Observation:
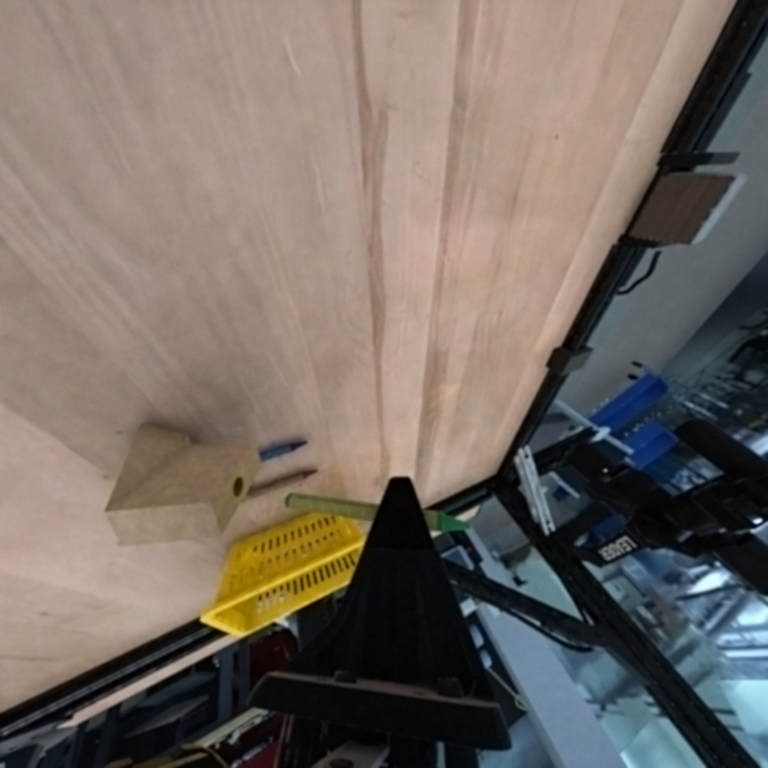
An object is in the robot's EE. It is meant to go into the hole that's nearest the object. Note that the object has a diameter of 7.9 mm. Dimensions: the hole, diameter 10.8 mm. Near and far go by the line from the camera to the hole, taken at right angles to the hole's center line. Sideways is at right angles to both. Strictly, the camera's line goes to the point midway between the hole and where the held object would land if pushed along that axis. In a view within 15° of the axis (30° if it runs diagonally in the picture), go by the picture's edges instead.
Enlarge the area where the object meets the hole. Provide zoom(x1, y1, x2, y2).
zoom(170, 430, 360, 620)
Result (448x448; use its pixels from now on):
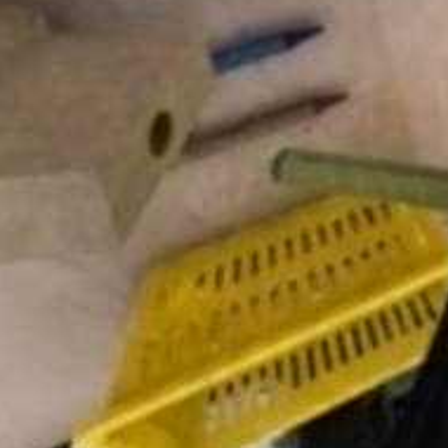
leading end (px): [280, 165]
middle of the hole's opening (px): [161, 133]
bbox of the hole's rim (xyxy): [149, 109, 172, 158]
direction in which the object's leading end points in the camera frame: [-0.96, 0.02, 0.29]
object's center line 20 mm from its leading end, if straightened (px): [369, 157]
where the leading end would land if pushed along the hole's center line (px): [147, 178]
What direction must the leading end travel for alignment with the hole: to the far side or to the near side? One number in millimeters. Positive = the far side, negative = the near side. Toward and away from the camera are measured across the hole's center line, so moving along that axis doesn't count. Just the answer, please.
4.1
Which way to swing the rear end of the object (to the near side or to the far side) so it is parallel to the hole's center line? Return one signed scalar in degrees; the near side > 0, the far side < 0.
-19
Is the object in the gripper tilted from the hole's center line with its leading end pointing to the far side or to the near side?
far side
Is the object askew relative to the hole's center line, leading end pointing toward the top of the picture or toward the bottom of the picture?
up
